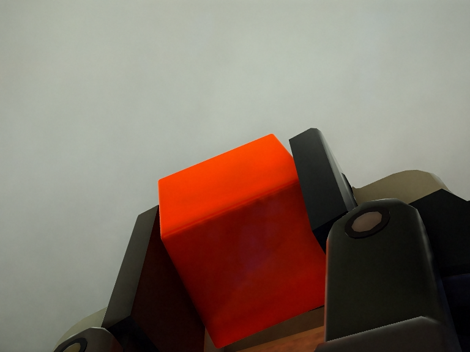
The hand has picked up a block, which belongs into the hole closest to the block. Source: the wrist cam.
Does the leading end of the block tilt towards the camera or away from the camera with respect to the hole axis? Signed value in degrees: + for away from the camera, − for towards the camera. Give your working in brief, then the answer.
If it were straight, the block would be seen about 60° from end-on
It's seen about 55° from end-on
Its back end leans 60 - 55 = 5° towards the camera, so its leading end points away from the camera
So: 5
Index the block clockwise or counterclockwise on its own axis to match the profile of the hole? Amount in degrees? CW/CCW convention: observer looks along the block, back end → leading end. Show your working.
Across its leading end, its midline runs from [208, 309] to [326, 259]
Matched to the hole, that would run from [207, 302] to [329, 265]
So it's rolled about 9° counterclockwise
So: Clockwise, 9°
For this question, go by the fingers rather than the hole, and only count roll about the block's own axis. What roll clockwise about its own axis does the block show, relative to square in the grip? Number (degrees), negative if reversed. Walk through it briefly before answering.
Across its leading end, its midline runs from [208, 309] to [326, 259]
Square in the fingers, that would run from [207, 302] to [329, 266]
So it's rolled about 10° counterclockwise
So: -10
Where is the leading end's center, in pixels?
[267, 284]
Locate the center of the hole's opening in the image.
[259, 300]
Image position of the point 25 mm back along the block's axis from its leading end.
[230, 193]
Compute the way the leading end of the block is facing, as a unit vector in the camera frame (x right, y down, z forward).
[0.34, 0.86, 0.38]
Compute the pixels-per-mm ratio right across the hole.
4.2
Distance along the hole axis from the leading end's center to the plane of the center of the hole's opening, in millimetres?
3.4 mm
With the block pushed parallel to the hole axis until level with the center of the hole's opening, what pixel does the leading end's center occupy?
[272, 296]
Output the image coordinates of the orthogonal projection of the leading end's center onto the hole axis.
[254, 288]
